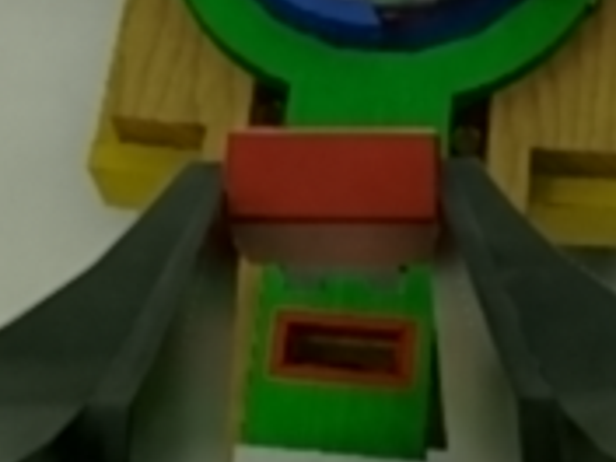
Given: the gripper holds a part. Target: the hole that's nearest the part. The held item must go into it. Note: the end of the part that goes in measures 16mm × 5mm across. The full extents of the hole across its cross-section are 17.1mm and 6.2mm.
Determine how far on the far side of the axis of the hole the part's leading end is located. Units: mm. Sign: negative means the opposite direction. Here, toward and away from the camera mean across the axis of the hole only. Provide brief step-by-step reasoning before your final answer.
Leading end at [346, 280], hole at [343, 348]
Gap along the axis ≈ 29.2 mm
Pushed straight in, it lands at [353, 346]
Its miss has a component of 1.2 px farther from the camera
Scale that way ≈ 6.04 px/mm
Offset = 1.2 / 6.04 = 0.2 mm
Answer: 0.2
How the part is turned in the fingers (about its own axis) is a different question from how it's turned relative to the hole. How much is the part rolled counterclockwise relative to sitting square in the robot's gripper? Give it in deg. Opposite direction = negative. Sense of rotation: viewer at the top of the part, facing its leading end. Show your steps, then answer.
Across its leading end, its midline runs from [293, 279] to [399, 280]
Square in the fingers, that would run from [293, 280] to [399, 279]
So it's rolled about 1° clockwise
Answer: -1
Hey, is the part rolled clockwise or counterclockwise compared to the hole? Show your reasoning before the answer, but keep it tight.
Across its leading end, its midline runs from [293, 279] to [399, 280]
Matched to the hole, that would run from [294, 275] to [399, 284]
So it's rolled about 5° counterclockwise
Answer: counterclockwise
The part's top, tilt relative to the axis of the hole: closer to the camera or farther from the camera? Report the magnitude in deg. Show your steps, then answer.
If it were straight, the part would be seen about 21° from end-on
It's seen about 12° from end-on
Its top leans 21 - 12 = 9° closer to the camera, so its leading end points farther from the camera
Answer: closer, 9°
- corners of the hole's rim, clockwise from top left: [289, 324], [401, 333], [397, 372], [284, 363]
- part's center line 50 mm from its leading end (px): [332, 179]
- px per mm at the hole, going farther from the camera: 6.0
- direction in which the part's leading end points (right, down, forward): [0.03, 0.43, 0.90]
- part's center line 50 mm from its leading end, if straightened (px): [329, 109]
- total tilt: 9°
